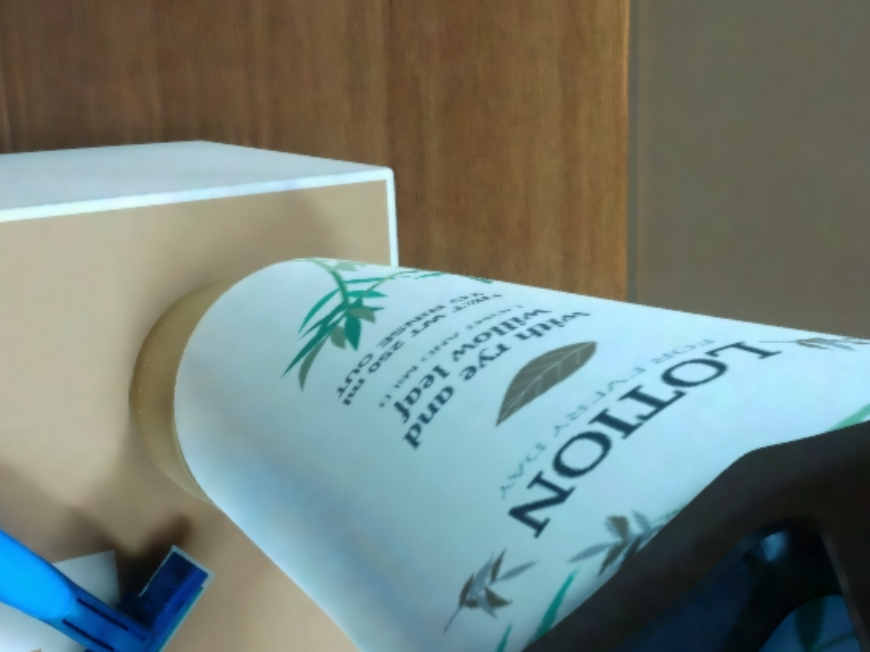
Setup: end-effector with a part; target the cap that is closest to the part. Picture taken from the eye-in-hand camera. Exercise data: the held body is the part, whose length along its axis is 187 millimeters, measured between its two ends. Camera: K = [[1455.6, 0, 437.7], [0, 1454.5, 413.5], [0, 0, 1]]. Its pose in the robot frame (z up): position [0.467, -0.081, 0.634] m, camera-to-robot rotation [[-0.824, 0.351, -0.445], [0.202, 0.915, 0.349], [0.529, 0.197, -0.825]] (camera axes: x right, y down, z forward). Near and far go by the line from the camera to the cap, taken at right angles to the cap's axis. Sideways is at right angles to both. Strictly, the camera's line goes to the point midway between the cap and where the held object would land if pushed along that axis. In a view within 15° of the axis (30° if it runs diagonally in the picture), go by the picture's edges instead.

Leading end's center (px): (310, 398)
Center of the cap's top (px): (285, 408)
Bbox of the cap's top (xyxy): [172, 289, 389, 525]
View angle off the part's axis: 20 degrees
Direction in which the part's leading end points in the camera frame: [-0.40, -0.13, 0.91]
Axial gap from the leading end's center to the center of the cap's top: 33.3 mm
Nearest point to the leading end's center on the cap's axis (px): (368, 445)
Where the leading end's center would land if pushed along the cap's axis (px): (230, 365)
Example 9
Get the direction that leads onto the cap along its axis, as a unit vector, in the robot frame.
[0.00, 0.00, -1.00]
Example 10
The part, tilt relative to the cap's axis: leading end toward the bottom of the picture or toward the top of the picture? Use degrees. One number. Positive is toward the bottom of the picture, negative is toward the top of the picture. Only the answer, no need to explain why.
0
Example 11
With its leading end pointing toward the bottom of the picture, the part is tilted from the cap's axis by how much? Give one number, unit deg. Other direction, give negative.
0
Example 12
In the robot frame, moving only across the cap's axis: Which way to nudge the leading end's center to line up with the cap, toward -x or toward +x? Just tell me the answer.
-x
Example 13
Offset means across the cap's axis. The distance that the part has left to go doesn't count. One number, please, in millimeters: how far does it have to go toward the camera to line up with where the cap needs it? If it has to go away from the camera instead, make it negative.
-14.4 mm
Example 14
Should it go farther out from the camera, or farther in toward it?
Farther out from the camera, 14.4 mm.
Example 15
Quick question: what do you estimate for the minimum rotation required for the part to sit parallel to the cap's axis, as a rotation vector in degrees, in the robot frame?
[-7, -7, 0]
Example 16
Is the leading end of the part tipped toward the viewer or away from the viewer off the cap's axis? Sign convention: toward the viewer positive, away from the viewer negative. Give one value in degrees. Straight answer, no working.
-9
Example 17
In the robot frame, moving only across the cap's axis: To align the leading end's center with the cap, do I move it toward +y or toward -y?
+y
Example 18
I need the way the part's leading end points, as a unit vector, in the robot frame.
[-0.12, 0.11, -0.99]
